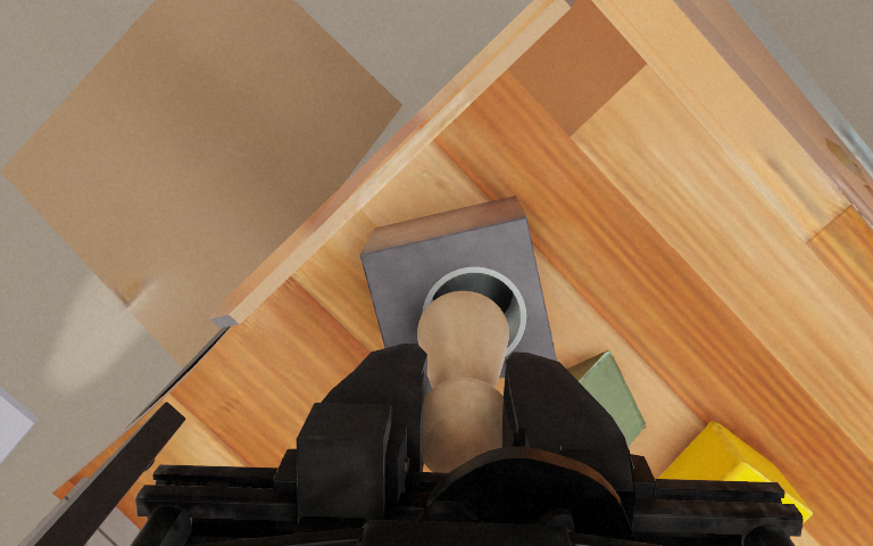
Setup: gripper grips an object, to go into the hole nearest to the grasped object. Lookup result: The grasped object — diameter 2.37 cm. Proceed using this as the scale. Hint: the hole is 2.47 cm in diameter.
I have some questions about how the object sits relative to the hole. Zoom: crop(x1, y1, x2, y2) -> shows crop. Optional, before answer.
crop(340, 230, 600, 490)
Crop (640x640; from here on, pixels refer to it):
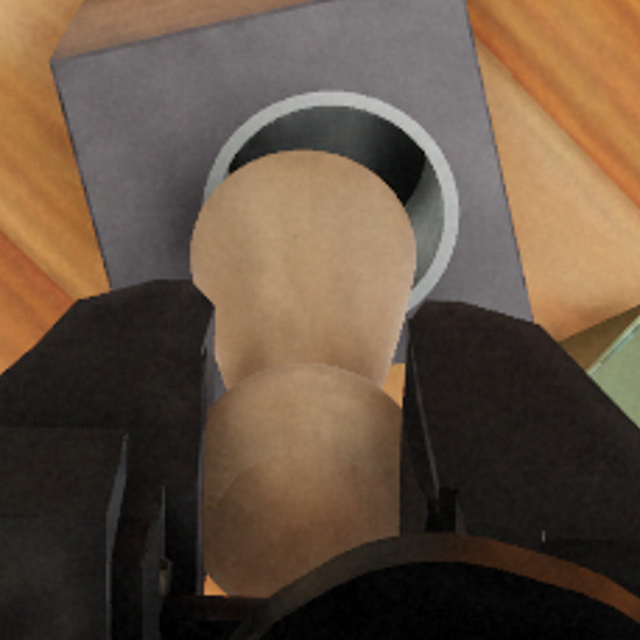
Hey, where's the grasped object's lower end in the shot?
[303, 256]
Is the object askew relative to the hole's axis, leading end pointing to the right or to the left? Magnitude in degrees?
0°
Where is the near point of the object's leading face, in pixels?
[298, 149]
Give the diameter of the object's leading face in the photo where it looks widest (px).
225
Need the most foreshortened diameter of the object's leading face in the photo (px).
209
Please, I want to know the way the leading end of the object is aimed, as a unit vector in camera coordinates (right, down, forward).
[0.03, -0.29, 0.96]
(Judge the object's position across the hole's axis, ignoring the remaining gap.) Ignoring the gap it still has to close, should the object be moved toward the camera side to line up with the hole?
Yes
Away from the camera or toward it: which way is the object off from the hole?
away
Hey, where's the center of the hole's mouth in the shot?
[330, 215]
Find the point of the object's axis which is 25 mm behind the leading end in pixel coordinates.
[304, 355]
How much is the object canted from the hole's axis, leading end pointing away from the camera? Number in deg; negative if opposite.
-3
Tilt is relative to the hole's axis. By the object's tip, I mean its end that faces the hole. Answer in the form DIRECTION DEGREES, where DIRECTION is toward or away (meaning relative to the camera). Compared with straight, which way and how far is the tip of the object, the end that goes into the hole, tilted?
toward 3
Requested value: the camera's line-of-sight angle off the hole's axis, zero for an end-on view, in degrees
17
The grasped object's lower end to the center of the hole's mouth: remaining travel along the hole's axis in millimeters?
6.7 mm
